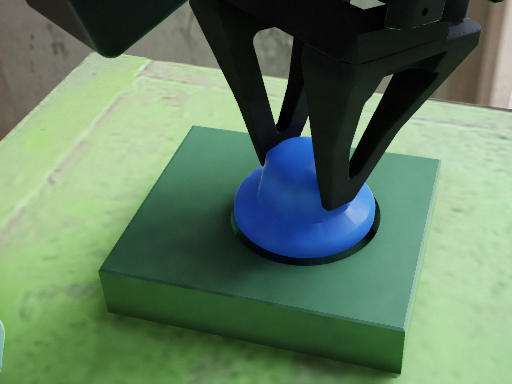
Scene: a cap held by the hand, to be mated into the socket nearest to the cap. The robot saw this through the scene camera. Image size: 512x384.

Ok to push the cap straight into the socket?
Yes. It's lined up and straight, so push it straight in.

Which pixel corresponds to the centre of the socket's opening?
(305, 213)

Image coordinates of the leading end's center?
(304, 208)

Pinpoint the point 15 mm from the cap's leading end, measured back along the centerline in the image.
(305, 179)

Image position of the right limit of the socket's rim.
(380, 212)

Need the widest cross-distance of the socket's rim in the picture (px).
149

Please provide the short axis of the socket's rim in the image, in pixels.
98

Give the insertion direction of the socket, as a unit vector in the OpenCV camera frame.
[0.05, 0.77, 0.63]

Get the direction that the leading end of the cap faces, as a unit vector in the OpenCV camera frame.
[0.02, 0.76, 0.65]

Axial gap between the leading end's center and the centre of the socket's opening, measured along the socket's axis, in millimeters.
2.7 mm

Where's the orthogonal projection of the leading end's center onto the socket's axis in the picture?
(305, 208)

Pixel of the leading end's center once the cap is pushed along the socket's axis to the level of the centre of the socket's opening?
(304, 213)
